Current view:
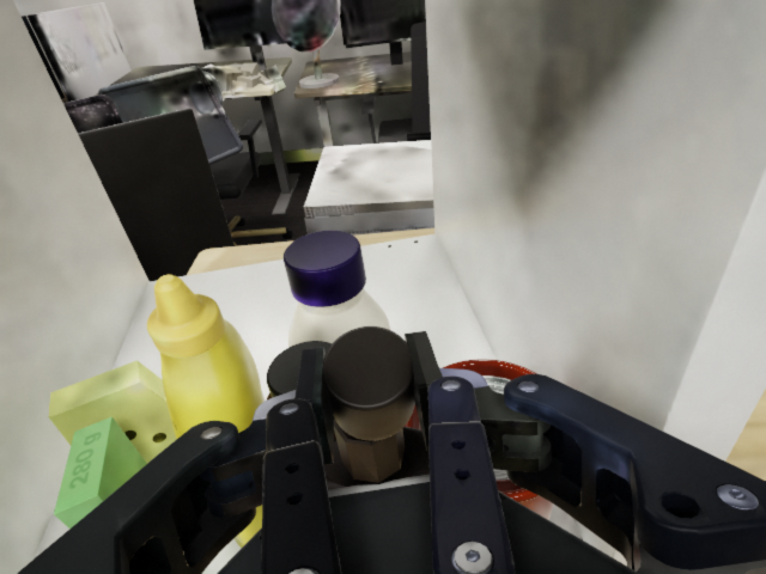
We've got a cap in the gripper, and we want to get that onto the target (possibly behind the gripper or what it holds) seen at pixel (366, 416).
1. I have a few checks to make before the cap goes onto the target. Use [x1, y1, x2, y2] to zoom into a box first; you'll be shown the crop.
[290, 300, 470, 480]
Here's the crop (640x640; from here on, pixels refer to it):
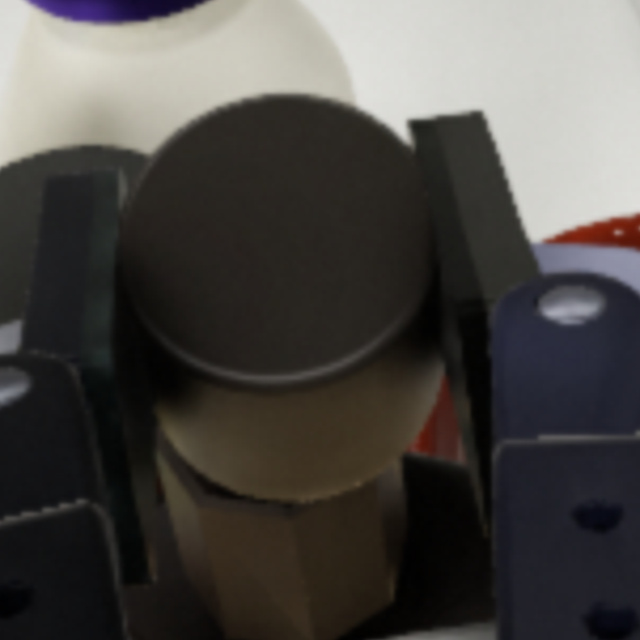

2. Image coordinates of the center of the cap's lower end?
(296, 353)

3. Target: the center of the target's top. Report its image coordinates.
(273, 415)

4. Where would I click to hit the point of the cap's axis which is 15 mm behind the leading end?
(285, 284)

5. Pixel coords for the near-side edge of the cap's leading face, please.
(322, 500)

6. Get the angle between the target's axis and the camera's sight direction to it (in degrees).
39

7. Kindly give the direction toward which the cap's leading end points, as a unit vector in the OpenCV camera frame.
[0.05, 0.61, 0.79]

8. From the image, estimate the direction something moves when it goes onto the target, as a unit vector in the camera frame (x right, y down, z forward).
[0.10, 0.80, 0.59]

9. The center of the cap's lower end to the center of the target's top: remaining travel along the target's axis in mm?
9 mm

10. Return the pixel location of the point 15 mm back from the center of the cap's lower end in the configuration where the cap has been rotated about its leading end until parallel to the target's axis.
(278, 248)

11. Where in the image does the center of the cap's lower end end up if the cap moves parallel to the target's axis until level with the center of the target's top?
(305, 410)

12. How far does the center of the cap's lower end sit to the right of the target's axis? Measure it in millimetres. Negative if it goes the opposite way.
3

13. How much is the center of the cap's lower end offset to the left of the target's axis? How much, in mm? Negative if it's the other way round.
-3

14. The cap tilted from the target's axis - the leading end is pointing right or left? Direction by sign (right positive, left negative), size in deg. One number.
0

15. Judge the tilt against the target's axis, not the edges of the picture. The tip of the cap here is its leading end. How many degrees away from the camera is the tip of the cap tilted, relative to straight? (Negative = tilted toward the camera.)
16°
